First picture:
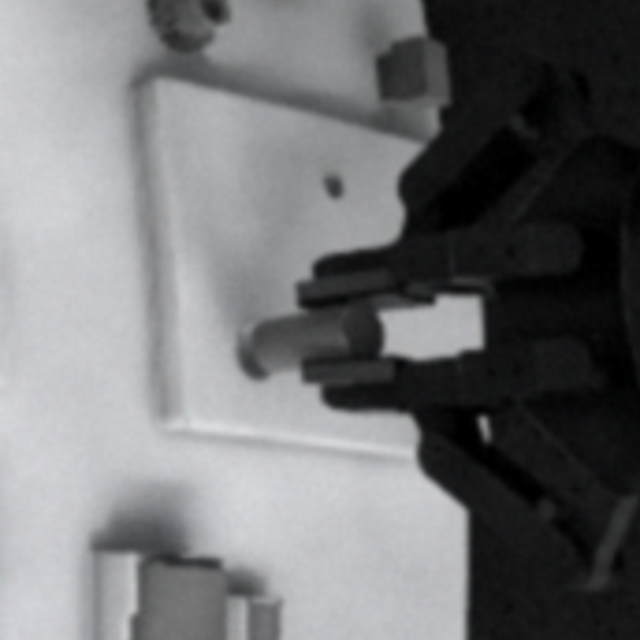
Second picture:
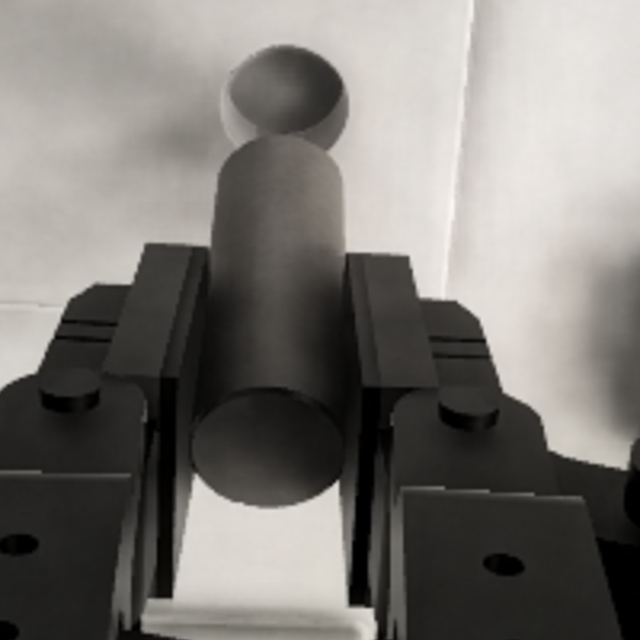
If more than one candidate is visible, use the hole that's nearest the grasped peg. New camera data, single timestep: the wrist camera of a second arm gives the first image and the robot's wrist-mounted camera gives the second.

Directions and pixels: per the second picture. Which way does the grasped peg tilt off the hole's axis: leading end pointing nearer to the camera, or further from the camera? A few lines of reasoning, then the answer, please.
If it were straight, the grasped peg would be seen about 21° from end-on
It's seen about 32° from end-on
Its rear end leans 32 - 21 = 11° further from the camera, so its leading end points nearer to the camera
=> nearer
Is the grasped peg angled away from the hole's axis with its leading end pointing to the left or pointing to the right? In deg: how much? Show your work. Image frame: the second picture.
Leading end at (280,188)
30 mm back along its center line: (273,333)
If it were straight, that would be at (278,289)
The difference has a component of 4.0 px to the left
At about 9.2 px/mm, that's 4.0 / 9.2 = 0.4 mm
Its rear end leans asin(0.4 / 30) = 1° that way, so its leading end points to the right
=> 1° right
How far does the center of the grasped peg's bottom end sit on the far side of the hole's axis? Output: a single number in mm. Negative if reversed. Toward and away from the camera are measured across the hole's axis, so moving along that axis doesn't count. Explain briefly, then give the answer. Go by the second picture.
The second picture: leading end at (280,188), hole at (284,107)
The first picture: leading end at (272,347), hole at (255,352)
Let g be the gap along the axis, d the offset away from the second picture's camera, and s the offset to the right in the second picture
s ≈ -0.3 mm
In the second picture it looks 10.2 mm out along the axis: 0.31 g + 0.95 d = 10.2
In the first picture it looks 5.4 mm out along the axis: 0.69 g - 0.71 d - 0.1 s = 5.4
Solving: g = 14.1 mm, d = 6.1 mm
=> 6.1
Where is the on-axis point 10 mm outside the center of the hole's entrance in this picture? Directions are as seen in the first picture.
(277,350)
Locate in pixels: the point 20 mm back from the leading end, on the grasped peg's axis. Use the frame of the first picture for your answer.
(307,340)
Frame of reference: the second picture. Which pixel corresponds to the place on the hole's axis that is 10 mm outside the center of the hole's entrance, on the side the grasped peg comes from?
(284,132)
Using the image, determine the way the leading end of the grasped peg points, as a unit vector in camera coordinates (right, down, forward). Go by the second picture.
[0.01, -0.56, 0.83]
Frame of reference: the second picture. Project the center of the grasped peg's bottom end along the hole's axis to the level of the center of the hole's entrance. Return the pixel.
(281,150)
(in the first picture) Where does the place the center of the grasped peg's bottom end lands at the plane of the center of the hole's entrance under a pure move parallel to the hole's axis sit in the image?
(241,350)
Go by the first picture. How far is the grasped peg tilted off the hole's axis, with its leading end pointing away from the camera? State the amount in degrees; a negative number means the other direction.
10
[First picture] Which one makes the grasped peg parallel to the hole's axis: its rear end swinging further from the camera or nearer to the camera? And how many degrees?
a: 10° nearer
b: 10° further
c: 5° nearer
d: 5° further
b
